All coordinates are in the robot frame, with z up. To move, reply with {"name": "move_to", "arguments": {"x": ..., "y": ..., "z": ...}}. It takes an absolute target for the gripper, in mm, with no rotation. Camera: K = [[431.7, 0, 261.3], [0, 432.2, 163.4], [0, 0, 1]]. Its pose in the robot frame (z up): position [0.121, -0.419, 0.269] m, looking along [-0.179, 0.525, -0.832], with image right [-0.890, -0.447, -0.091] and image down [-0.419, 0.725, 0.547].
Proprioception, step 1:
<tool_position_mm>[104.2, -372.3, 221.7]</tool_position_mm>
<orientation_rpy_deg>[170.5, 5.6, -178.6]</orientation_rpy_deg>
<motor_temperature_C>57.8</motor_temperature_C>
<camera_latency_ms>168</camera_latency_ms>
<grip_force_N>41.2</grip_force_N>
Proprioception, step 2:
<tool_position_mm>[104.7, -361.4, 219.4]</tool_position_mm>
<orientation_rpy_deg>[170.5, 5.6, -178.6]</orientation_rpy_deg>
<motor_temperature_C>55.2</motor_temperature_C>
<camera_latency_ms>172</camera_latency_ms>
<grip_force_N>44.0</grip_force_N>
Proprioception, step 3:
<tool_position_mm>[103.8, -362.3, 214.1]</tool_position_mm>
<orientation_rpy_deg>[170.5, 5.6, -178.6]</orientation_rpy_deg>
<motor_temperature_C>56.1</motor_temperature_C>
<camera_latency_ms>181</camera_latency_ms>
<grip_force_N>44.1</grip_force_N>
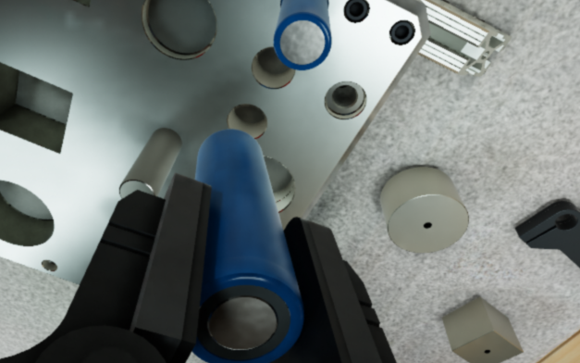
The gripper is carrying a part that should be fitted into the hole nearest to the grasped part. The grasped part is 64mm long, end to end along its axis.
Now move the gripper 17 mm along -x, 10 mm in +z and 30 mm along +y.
{"name": "move_to", "arguments": {"x": 86.8, "y": -332.3, "z": 224.1}}
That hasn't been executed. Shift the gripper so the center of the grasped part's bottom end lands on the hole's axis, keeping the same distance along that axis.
{"name": "move_to", "arguments": {"x": 96.1, "y": -361.7, "z": 214.1}}
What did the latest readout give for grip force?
44.1 N
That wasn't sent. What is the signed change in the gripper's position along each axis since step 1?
[-0.4, 10.0, -7.6]
